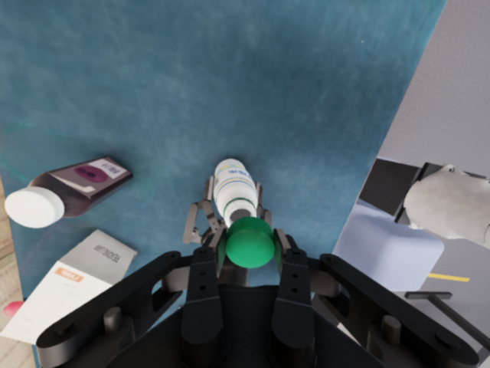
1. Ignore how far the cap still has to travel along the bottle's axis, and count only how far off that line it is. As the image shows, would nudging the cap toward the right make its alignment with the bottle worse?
Yes

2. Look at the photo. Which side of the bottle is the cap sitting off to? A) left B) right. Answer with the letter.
B

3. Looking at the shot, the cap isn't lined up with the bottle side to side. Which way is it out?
Right

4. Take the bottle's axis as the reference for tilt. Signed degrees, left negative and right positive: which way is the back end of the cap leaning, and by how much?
-9.9°

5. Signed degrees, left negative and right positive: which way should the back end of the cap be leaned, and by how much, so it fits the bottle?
+9.9°
